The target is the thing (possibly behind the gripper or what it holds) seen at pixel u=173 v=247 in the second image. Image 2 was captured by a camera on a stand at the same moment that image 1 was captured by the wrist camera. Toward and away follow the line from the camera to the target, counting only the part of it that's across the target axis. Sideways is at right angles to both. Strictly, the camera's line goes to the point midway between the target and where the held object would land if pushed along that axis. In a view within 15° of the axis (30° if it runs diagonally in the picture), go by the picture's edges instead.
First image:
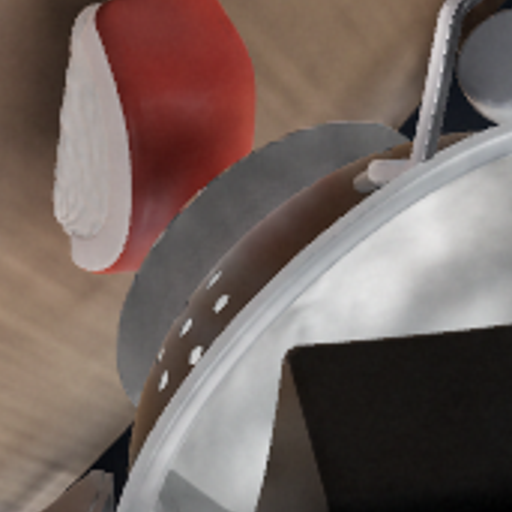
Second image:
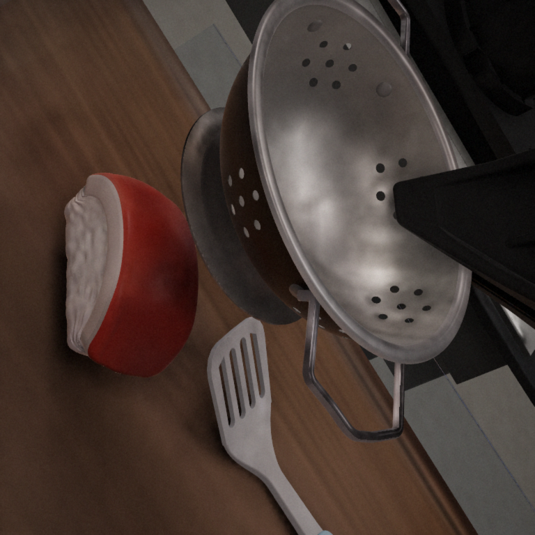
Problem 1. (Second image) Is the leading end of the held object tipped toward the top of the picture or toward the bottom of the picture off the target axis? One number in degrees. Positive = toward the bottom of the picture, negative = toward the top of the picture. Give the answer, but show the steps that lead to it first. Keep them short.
Leading end at (254, 215)
30 mm back along its center line: (347, 182)
If it were straight, that would be at (340, 169)
The difference has a component of 14.3 px toward the bottom of the picture
At about 3.95 px/mm, that's 14.3 / 3.95 = 3.6 mm
Its back end leans asin(3.6 / 30) = 7° that way, so its leading end points toward the top of the picture
=> -7
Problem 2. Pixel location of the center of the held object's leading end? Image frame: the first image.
(285, 286)
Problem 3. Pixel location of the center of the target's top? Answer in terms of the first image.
(190, 194)
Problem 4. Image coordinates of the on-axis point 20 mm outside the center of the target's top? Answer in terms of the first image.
(257, 260)
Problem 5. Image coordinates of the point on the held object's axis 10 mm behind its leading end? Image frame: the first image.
(321, 321)
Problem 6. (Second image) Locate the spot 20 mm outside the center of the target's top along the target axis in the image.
(225, 219)
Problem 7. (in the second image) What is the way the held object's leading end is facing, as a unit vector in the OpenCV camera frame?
[-0.79, 0.26, 0.55]
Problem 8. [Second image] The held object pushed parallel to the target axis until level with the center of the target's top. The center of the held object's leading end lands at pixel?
(178, 256)
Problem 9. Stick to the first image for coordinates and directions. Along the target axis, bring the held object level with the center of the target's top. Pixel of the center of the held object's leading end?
(183, 187)
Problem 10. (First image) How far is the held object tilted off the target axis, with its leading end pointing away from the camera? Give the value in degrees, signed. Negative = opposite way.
7
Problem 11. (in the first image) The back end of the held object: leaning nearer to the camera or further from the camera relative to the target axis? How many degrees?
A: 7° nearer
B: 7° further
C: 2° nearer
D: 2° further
A
